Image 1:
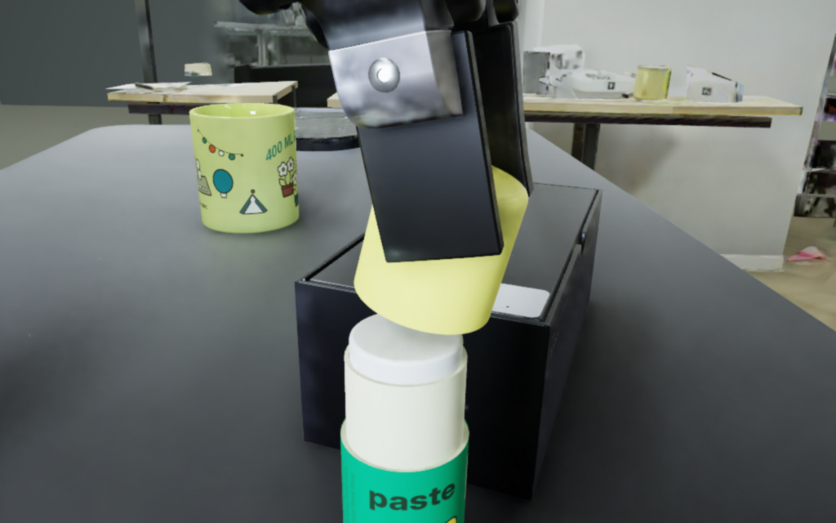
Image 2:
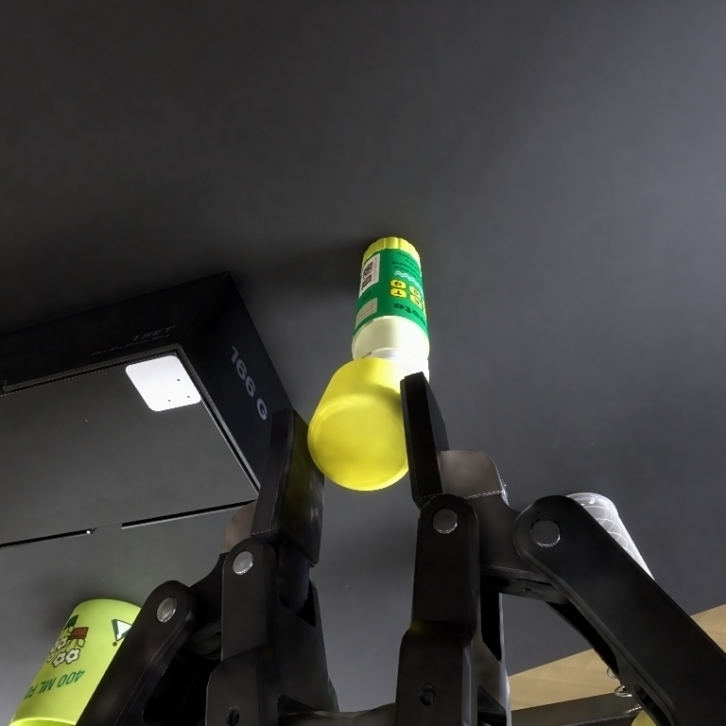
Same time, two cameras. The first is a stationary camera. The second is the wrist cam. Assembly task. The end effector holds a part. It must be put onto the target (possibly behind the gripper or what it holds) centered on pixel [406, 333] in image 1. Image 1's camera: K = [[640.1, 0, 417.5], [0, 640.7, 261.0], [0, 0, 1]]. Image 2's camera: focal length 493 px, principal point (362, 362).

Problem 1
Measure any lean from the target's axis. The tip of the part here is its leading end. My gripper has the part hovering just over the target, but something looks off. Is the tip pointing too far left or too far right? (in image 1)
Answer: Too far left.
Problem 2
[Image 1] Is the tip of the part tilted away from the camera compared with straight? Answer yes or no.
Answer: yes
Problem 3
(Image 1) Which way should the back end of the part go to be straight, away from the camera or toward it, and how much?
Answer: Away from the camera, 4 degrees.
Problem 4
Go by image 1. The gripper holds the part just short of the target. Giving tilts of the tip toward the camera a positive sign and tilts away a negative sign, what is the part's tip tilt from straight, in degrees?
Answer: -4°
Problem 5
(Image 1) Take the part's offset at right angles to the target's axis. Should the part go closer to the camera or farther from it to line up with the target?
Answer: Closer
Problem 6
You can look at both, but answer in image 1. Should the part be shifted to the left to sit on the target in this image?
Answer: Yes
